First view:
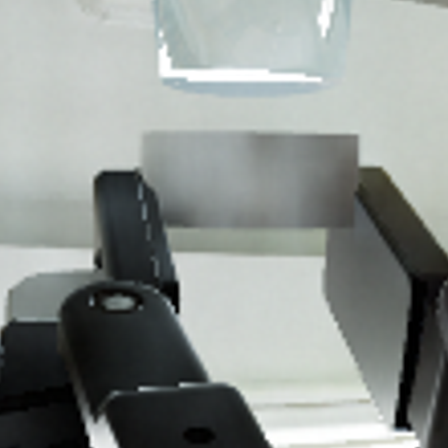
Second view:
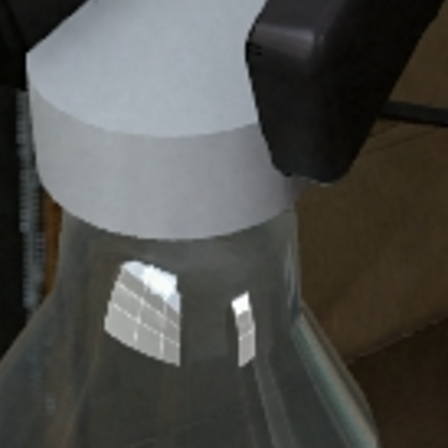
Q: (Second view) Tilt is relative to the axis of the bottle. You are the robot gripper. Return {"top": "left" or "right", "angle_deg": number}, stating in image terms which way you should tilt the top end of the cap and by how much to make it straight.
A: {"top": "right", "angle_deg": 3}
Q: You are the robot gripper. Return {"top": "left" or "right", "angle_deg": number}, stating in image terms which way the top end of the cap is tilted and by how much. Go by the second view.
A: {"top": "left", "angle_deg": 3}
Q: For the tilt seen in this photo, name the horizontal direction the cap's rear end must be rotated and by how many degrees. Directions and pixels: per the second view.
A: Right, 3°
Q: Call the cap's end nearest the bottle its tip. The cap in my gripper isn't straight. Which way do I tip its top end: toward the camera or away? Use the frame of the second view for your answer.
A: Away from the camera.
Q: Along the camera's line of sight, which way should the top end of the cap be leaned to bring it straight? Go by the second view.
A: Away from the camera
